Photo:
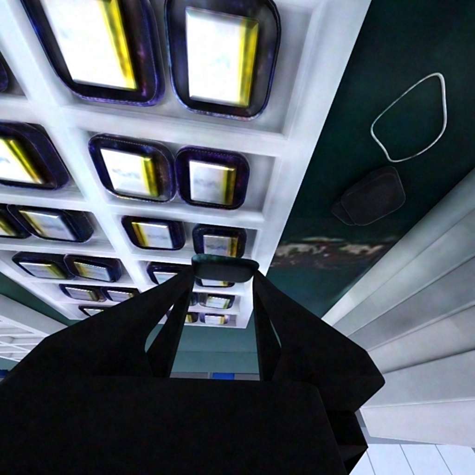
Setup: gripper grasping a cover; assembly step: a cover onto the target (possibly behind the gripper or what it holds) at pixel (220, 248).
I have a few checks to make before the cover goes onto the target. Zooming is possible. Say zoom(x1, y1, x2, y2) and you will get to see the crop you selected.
zoom(180, 200, 280, 300)
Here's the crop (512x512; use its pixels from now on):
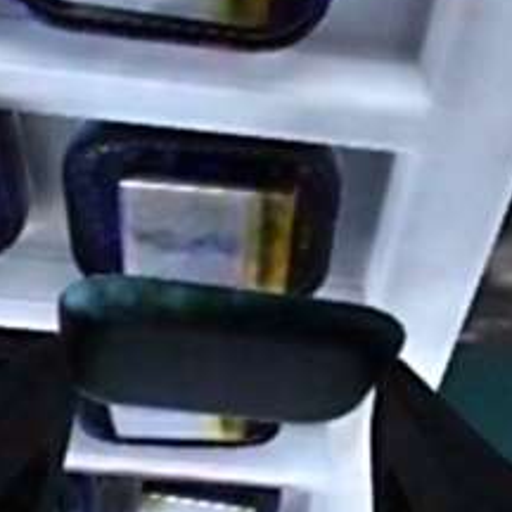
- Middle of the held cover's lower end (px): [226, 351]
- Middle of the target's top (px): [204, 246]
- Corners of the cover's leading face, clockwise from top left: [55, 263], [428, 310], [348, 413], [61, 383]
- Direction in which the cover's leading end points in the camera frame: [0.03, -0.82, 0.57]
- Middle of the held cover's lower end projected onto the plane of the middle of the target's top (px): [237, 218]

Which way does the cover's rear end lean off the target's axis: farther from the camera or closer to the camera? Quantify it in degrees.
Farther, 13.7°

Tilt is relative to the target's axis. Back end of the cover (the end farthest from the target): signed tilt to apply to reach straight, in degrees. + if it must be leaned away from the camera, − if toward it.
-13.7°

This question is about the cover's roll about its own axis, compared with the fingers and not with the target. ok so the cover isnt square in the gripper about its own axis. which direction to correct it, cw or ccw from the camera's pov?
ccw

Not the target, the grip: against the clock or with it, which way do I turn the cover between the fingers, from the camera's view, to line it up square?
against

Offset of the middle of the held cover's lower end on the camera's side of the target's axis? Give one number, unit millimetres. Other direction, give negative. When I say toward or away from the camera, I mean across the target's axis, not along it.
7.3

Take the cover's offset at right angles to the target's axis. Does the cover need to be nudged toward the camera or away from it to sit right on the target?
Away from it

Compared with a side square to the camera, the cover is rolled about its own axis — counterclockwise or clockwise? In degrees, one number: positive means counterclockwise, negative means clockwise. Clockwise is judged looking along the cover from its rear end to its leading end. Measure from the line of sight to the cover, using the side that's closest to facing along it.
-6.3

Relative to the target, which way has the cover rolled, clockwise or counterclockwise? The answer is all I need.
Clockwise

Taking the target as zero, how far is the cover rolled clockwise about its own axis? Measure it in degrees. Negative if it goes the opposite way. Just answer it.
7.6
